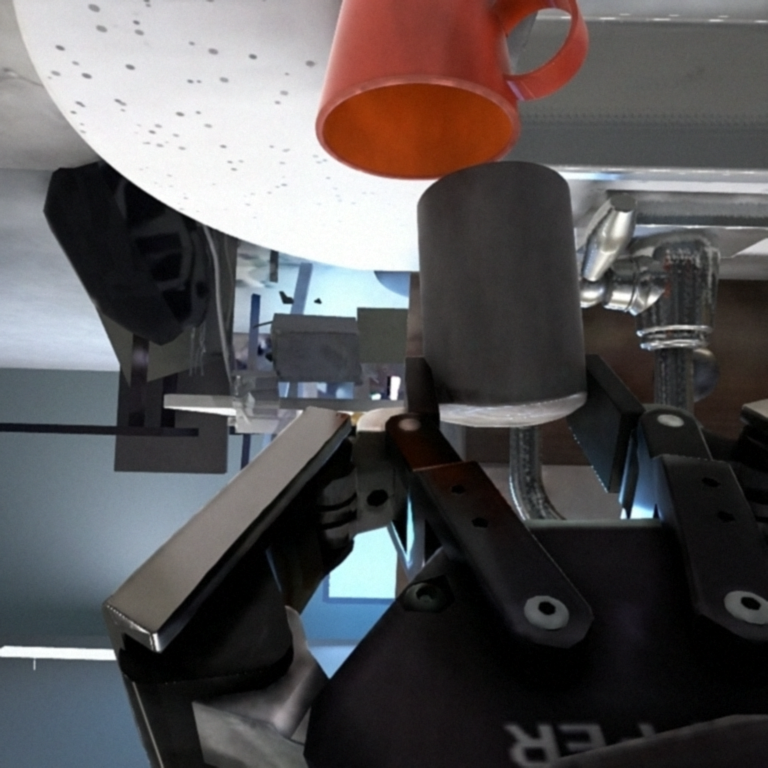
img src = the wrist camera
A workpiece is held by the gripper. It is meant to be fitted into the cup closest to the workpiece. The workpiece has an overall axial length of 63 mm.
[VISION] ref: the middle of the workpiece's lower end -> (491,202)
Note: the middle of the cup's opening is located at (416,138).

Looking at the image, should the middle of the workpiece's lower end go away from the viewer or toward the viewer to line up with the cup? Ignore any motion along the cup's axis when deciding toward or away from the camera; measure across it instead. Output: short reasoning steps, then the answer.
Leading end at (491,202), cup at (416,138)
Gap along the axis ≈ 18.0 mm
Pushed straight in, it lands at (492,142)
Its miss has a component of 5.7 px away from the viewer
Scale that way ≈ 1.7 px/mm
Offset = 5.7 / 1.7 = 3.4 mm
Answer: Toward

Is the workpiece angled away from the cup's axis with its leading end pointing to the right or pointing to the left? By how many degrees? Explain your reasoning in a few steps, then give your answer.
Leading end at (491,202)
50 mm back along its center line: (504,371)
If it were straight, that would be at (489,375)
The difference has a component of 13.1 px to the right
At about 3.69 px/mm, that's 13.1 / 3.69 = 3.6 mm
Its back end leans asin(3.6 / 50) = 4° that way, so its leading end points to the left
Answer: Left, 4 degrees

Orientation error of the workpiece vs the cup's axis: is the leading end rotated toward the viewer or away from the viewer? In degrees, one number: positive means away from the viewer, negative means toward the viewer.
7
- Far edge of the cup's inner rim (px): (421,178)
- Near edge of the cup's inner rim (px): (410,83)
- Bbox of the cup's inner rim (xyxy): [323, 85, 512, 178]
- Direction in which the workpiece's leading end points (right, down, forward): [-0.03, -0.98, 0.21]
